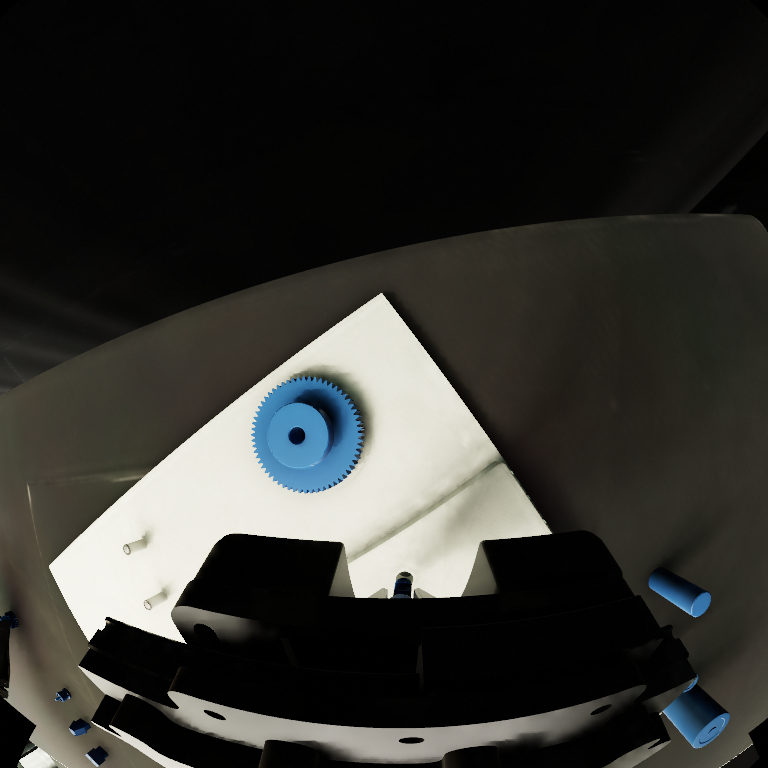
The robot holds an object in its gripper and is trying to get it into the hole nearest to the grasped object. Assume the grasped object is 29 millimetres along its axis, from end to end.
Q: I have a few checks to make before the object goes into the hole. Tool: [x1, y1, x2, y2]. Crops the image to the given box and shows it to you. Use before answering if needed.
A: [360, 530, 460, 630]
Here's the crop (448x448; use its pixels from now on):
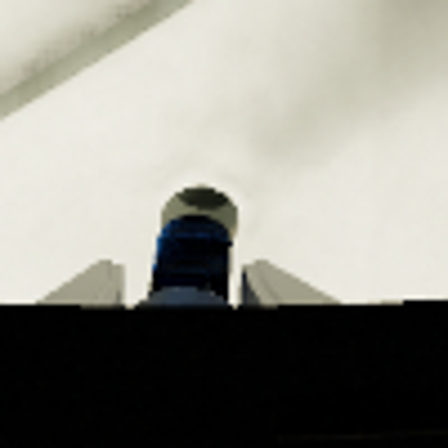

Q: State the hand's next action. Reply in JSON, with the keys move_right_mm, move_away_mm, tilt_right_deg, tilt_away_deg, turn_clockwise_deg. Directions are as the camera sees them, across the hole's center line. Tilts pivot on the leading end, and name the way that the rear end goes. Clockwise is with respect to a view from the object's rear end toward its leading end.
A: {"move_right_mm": 0.3, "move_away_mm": 2.3, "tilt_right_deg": -1, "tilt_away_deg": -4, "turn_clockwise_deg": 0}

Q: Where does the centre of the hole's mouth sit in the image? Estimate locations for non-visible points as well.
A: (200, 220)

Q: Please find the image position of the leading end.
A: (194, 244)

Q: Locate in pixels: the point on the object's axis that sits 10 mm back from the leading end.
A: (189, 288)

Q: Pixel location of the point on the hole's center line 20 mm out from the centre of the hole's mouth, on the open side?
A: (190, 293)

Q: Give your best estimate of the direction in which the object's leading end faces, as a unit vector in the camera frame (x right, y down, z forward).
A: [0.10, 0.05, 0.99]

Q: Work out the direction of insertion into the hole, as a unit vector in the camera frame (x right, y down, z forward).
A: [0.11, 0.13, 0.99]

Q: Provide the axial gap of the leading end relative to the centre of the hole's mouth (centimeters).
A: 1.2 cm

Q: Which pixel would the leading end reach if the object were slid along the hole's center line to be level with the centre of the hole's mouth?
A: (200, 203)

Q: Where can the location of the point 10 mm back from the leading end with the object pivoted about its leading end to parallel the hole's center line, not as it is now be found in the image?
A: (188, 282)
